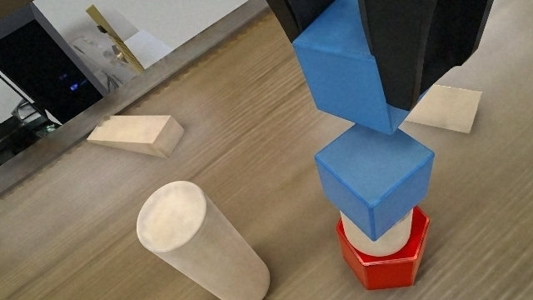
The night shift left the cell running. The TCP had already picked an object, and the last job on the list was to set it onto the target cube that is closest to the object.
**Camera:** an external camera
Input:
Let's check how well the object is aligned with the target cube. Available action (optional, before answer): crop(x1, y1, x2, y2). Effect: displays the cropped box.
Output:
crop(210, 0, 510, 300)
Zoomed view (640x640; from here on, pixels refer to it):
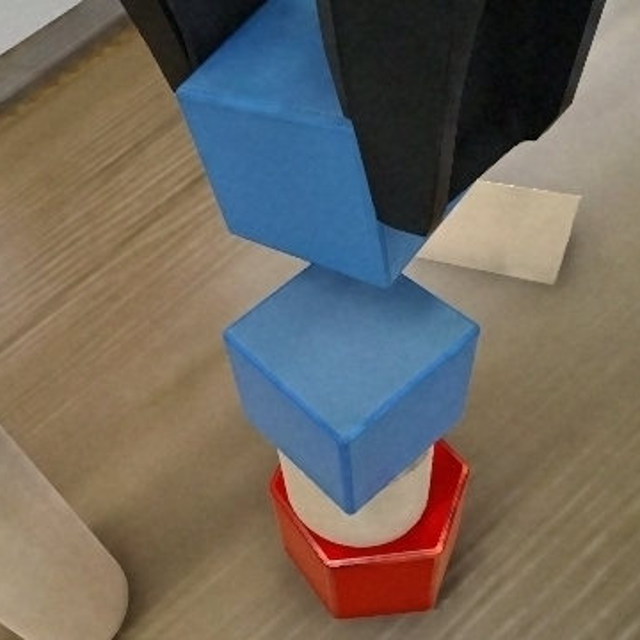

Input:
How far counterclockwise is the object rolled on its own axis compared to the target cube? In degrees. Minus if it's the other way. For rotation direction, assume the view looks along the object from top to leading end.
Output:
12

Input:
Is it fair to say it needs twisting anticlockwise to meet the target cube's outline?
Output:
No

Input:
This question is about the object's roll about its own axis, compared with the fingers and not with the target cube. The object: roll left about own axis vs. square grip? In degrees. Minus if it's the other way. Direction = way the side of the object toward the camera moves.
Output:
-11

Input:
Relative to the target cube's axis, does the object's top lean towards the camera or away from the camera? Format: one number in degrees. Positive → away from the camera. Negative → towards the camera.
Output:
3

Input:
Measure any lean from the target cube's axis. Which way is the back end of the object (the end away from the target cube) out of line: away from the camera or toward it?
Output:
Away from the camera

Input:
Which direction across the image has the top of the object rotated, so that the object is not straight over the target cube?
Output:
Left

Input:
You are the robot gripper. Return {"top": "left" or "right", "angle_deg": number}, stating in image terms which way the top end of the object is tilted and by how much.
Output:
{"top": "left", "angle_deg": 7}

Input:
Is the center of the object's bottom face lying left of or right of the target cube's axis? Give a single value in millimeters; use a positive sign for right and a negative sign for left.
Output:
2.7

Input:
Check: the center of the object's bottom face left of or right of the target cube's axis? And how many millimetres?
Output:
Right, 2.7 mm

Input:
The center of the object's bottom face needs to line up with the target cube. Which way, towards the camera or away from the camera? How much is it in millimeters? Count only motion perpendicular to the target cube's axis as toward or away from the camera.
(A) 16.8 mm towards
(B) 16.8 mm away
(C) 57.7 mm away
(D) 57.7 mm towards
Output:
A

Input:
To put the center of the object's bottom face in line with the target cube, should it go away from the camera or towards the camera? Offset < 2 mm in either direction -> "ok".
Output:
Towards
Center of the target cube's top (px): (345, 329)
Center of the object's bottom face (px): (358, 195)
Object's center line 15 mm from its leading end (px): (342, 117)
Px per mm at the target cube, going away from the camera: 5.2
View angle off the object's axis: 48 degrees
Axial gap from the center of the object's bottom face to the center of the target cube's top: 12.3 mm
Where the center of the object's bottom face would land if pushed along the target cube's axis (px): (359, 247)
